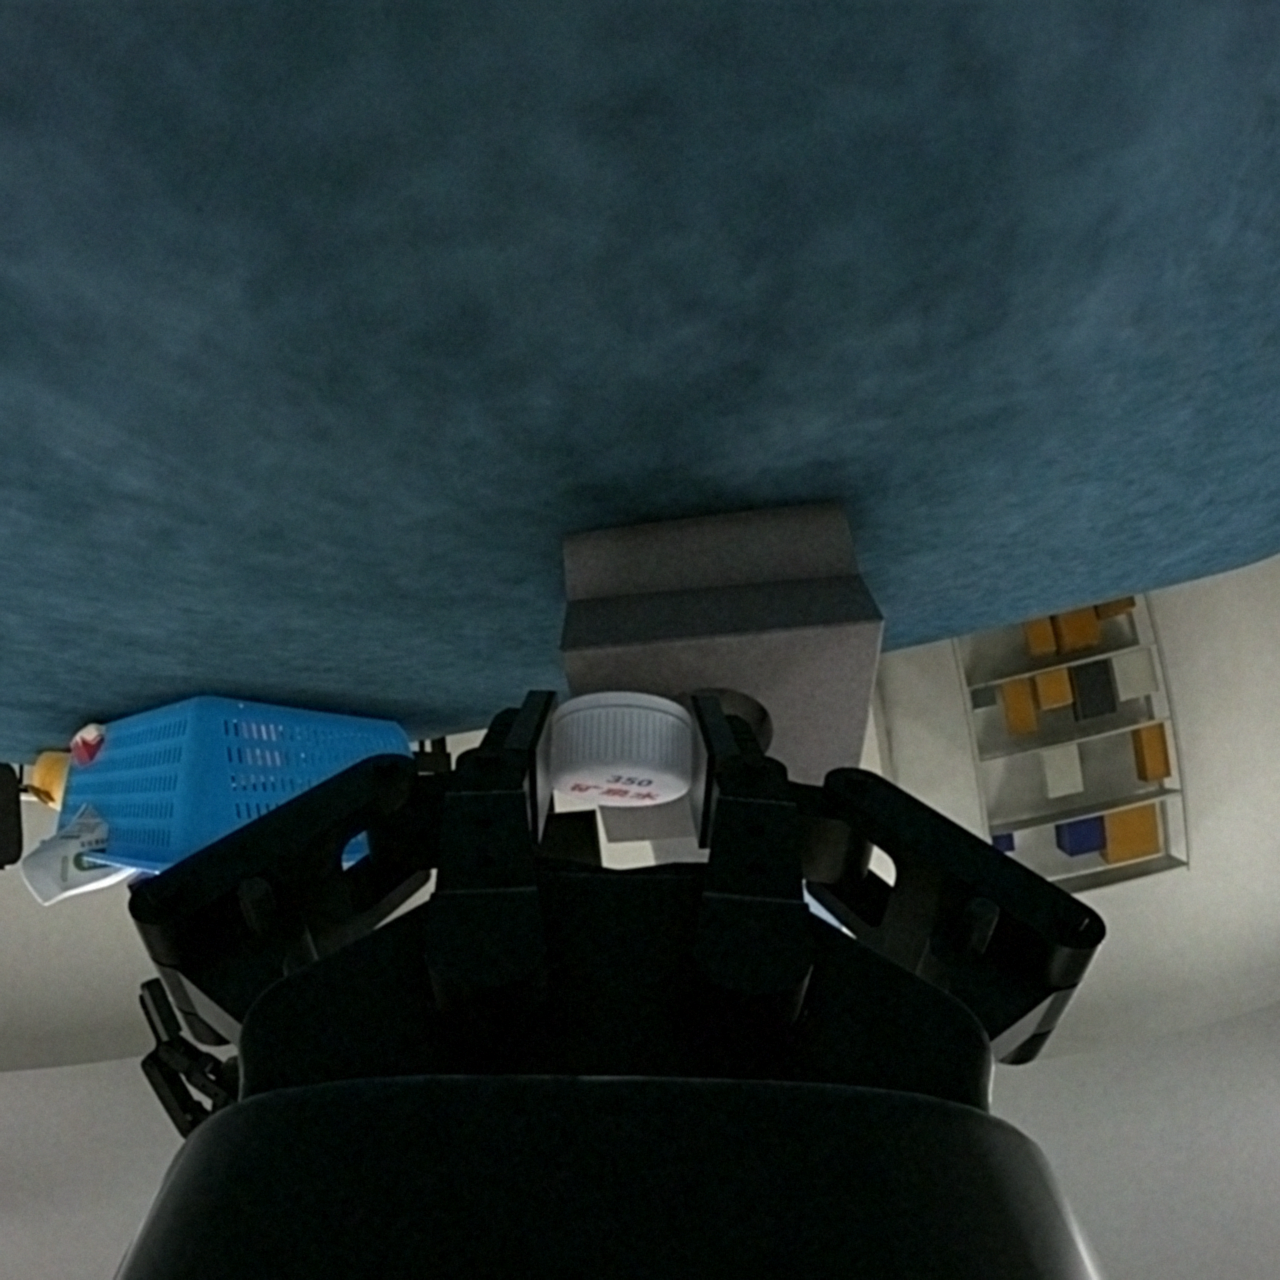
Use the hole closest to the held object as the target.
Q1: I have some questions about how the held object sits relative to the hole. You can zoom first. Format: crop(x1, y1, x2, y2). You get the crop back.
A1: crop(260, 400, 880, 1020)
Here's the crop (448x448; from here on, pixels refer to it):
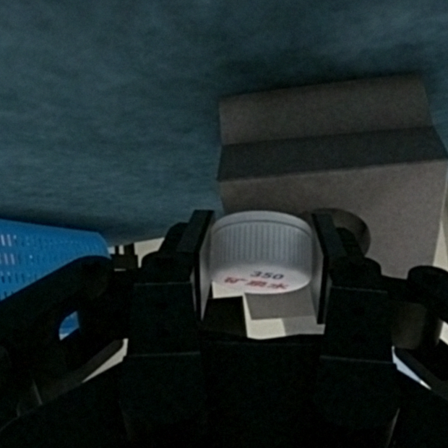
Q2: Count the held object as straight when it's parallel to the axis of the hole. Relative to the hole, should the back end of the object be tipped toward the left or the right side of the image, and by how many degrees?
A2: Toward the right side, 3 degrees
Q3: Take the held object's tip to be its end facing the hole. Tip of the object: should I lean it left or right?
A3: Left.
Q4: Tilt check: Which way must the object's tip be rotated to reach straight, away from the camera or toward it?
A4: The tip must be rotated 23° away from the camera.
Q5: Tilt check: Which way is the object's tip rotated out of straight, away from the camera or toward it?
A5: The tip is rotated 23° toward the camera.
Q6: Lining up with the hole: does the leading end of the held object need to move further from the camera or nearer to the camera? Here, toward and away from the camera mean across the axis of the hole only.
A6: Further
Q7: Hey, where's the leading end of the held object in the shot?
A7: [261, 232]
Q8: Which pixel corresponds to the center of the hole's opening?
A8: [322, 244]
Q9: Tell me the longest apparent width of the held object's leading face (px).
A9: 99 px
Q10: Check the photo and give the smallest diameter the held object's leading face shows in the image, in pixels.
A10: 39 px
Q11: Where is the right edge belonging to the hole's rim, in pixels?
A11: [370, 241]
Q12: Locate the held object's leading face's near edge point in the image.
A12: [255, 210]
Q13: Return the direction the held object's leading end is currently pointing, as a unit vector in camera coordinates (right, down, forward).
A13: [0.01, -0.86, 0.51]
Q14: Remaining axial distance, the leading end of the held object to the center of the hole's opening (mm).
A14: 15.8 mm
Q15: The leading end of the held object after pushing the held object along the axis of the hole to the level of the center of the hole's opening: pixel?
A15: [262, 201]
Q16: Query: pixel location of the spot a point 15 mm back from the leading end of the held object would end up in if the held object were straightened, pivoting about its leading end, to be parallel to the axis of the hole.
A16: [260, 265]
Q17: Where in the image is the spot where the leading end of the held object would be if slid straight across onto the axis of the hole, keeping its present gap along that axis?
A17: [326, 275]
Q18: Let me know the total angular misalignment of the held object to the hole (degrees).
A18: 23°
